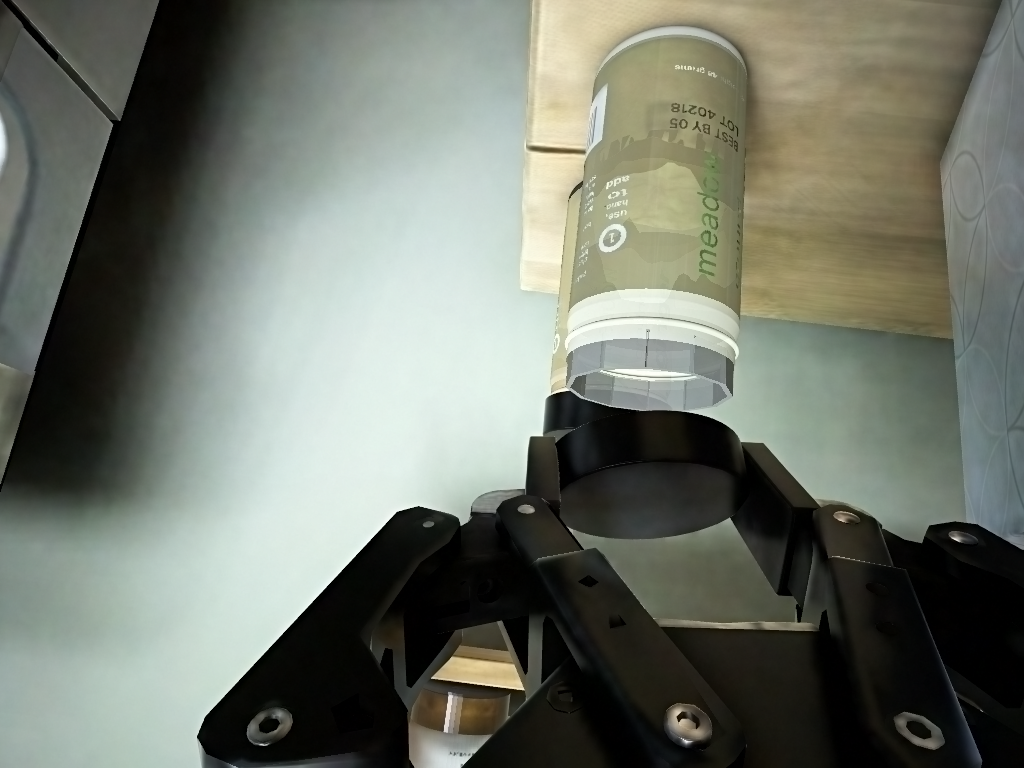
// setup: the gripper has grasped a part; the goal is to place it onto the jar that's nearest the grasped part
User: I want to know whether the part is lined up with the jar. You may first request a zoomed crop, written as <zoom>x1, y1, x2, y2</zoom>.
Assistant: <zoom>470, 290, 800, 620</zoom>
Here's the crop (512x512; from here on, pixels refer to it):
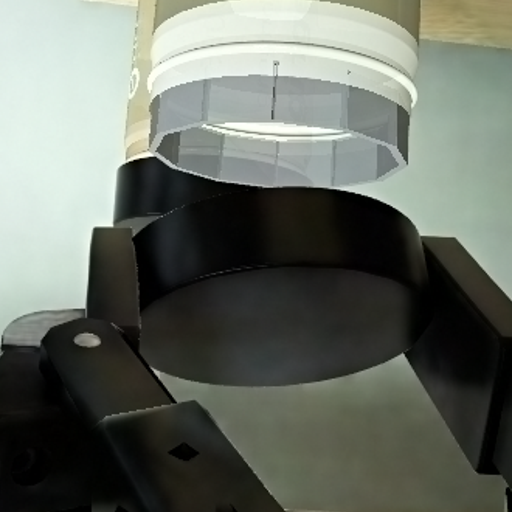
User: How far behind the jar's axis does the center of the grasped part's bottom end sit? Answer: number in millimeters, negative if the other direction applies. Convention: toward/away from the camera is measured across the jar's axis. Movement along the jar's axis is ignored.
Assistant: 0.5
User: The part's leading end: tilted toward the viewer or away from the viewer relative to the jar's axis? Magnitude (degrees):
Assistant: 18° away
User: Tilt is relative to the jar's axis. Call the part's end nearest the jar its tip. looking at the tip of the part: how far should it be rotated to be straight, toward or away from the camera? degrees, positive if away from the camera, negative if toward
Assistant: -18°
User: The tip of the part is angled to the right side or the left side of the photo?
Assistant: It is angled to the left side.
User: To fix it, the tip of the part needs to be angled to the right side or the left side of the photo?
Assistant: It needs to be angled to the right side.
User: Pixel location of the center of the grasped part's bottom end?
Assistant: (266, 262)
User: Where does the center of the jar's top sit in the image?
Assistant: (273, 158)
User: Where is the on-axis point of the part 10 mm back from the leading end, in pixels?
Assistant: (273, 316)
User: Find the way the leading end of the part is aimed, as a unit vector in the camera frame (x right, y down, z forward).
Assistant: [0.01, -0.82, 0.57]
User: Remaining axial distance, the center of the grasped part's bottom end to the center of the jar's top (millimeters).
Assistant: 18.6 mm
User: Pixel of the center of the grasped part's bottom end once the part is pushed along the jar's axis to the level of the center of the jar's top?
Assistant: (273, 158)
